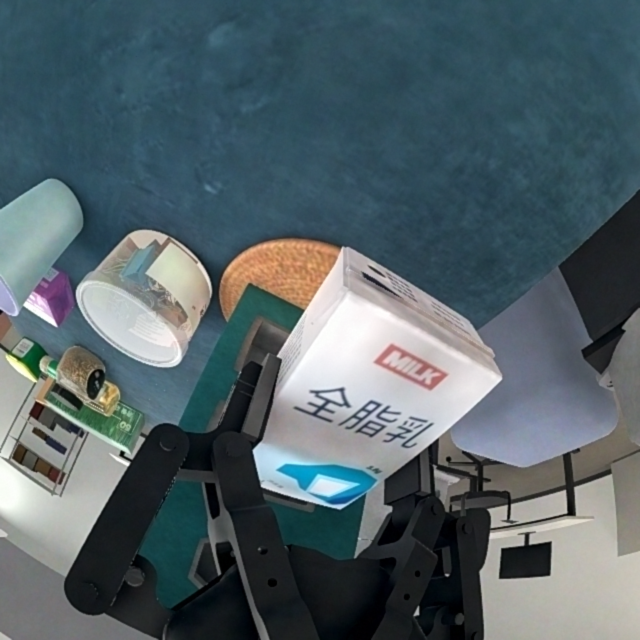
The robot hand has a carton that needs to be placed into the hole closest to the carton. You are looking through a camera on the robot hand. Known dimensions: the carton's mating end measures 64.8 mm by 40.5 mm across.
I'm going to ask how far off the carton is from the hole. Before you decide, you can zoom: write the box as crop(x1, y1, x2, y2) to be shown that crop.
crop(180, 240, 530, 590)
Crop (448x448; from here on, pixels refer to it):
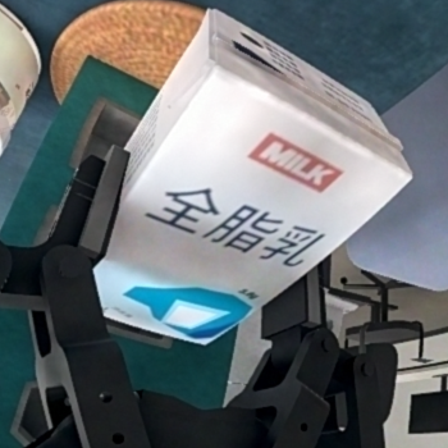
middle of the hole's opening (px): (109, 279)
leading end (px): (140, 285)
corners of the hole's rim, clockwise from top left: (57, 212), (181, 263), (163, 342), (25, 294)
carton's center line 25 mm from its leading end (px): (169, 255)
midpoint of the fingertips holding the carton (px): (207, 208)
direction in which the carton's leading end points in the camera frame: [-0.49, 0.74, 0.47]
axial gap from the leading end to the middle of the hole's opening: 20.7 mm
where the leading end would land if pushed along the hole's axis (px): (124, 291)
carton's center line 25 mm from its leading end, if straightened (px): (165, 275)
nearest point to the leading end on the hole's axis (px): (123, 272)
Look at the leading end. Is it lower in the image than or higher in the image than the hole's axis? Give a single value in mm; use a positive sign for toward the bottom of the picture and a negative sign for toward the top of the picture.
7.9
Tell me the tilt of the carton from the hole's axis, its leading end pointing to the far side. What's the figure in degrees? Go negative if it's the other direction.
-14
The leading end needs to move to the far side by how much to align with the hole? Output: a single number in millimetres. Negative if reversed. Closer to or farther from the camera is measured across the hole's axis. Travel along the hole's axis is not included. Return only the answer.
-4.2
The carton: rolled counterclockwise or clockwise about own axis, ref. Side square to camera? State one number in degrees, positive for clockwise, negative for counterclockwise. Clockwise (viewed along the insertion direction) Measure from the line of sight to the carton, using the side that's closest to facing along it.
-29
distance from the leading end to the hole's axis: 8.9 mm
